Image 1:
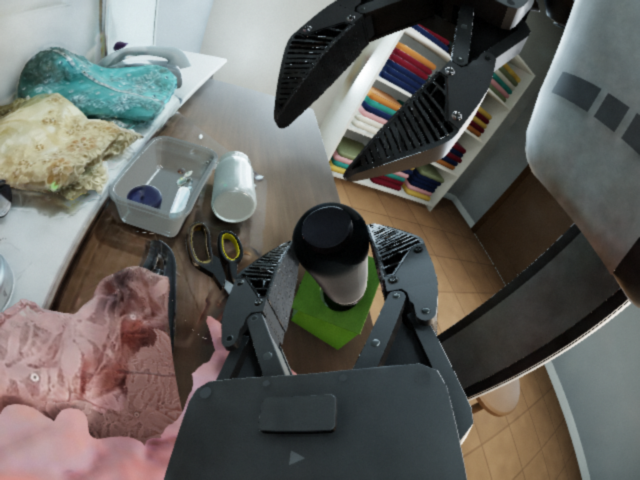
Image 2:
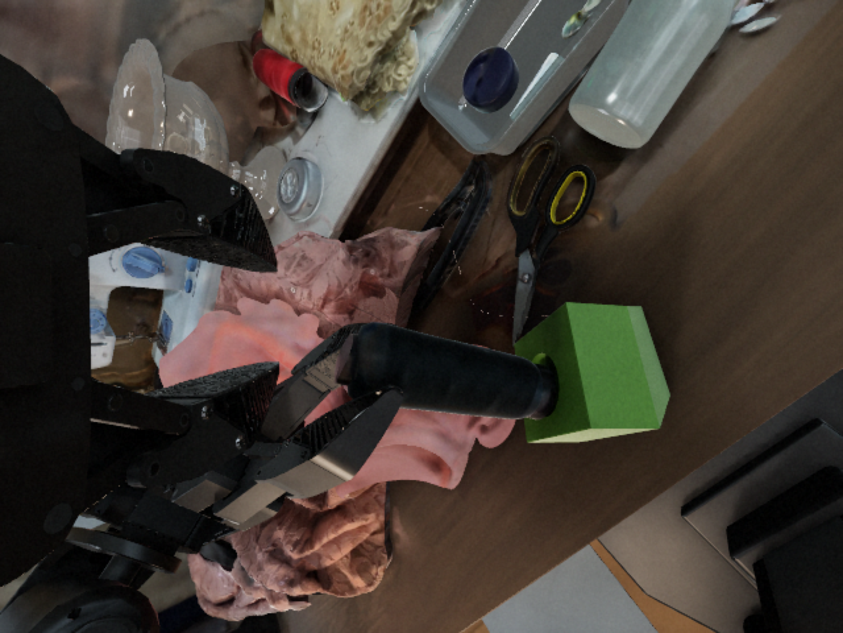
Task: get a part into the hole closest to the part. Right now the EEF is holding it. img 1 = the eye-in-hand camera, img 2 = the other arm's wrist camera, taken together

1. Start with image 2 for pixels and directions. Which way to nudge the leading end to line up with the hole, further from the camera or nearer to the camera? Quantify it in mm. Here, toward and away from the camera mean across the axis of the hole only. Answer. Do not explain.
further, 5.1 mm

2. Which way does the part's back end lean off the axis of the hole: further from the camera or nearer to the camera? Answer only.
nearer

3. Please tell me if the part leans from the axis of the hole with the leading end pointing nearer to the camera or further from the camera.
further
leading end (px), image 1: (346, 288)
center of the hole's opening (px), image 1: (340, 290)
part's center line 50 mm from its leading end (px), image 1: (341, 272)
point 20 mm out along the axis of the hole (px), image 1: (339, 288)
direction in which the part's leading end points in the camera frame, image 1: [0.18, 0.43, 0.88]
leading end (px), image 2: (539, 391)
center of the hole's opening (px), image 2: (542, 384)
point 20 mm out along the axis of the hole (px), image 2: (514, 384)
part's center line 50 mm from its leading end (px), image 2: (471, 380)
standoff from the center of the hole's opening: 5.0 mm
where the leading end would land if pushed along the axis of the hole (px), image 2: (546, 391)
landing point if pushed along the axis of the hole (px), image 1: (347, 288)
